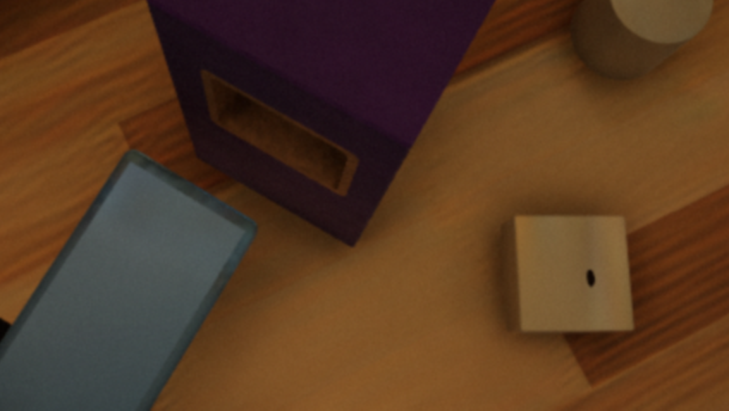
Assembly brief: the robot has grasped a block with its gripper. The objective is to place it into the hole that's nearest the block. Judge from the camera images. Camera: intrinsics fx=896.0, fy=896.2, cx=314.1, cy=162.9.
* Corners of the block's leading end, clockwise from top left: [129, 143], [262, 224], [256, 235], [142, 166]
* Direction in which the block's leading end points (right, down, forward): [0.51, -0.84, 0.18]
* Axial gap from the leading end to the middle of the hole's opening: 17.7 mm
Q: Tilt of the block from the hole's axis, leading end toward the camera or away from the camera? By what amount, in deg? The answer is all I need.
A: Toward, 3°
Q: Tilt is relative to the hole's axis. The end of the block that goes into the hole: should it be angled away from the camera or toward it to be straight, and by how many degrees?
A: Away from the camera, 3°
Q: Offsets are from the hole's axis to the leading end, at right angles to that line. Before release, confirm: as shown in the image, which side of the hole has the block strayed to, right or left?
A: Left
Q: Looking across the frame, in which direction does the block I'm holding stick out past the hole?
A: To the left.
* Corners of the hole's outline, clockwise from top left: [210, 76], [348, 155], [337, 190], [219, 123]
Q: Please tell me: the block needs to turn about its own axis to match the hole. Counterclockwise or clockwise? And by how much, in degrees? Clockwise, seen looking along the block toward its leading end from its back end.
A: Counterclockwise, 6°
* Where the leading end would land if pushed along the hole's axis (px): [245, 118]
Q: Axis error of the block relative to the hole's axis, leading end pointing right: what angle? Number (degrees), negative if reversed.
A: 0
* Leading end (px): [197, 192]
